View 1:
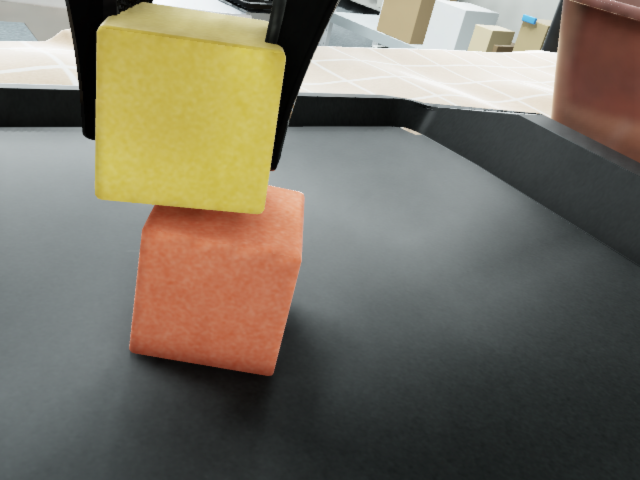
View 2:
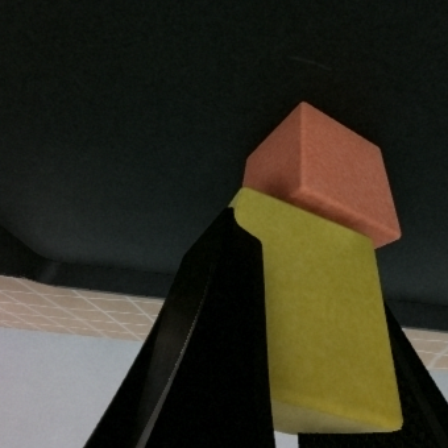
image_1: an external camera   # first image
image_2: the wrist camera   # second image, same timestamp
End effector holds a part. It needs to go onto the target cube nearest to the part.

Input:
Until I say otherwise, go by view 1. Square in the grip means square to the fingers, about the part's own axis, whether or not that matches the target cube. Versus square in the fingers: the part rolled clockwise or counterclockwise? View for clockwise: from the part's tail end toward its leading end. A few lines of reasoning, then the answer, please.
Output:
Across its leading end, its midline runs from [106, 169] to [259, 185]
Square in the fingers, that would run from [109, 165] to [259, 189]
So it's rolled about 9° counterclockwise
Final answer: counterclockwise
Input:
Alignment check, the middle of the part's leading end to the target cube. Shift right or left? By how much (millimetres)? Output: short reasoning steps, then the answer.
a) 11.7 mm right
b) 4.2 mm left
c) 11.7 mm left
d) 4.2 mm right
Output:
Leading end at [184, 177], target cube at [232, 206]
Gap along the axis ≈ 5.1 mm
Pushed straight on, it lands at [182, 197]
Its miss has a component of 50.9 px left
Scale that way ≈ 4.34 px/mm
Offset = 50.9 / 4.34 = 11.7 mm
Final answer: a
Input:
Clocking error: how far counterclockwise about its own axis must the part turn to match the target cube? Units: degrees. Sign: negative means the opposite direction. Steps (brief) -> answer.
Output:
Across its leading end, its midline runs from [106, 169] to [259, 185]
Matched to the target cube, that would run from [108, 165] to [259, 189]
So it's rolled about 8° counterclockwise
Final answer: -8
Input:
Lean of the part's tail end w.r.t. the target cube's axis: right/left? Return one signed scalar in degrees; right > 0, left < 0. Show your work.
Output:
Leading end at [184, 177]
30 mm back along its center line: [195, 44]
If it were straight, that would be at [201, 47]
The difference has a component of 6.5 px left
At about 4.93 px/mm, that's 6.5 / 4.93 = 1.3 mm
Its tail end leans asin(1.3 / 30) = 2° that way, so its leading end points right
Final answer: -2
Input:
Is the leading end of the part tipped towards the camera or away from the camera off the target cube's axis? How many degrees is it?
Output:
2° towards
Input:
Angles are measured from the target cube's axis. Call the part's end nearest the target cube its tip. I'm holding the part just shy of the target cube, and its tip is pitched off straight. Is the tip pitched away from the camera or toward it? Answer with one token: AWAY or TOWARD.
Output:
TOWARD
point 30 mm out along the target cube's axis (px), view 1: [253, 82]
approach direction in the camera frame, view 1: [-0.21, 0.86, 0.47]
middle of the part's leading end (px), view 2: [276, 243]
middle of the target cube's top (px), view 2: [312, 240]
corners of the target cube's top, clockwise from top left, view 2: [231, 241], [302, 187], [404, 239], [318, 276]
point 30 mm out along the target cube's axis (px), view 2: [314, 367]
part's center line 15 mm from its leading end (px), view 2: [271, 302]
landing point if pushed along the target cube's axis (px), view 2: [278, 226]
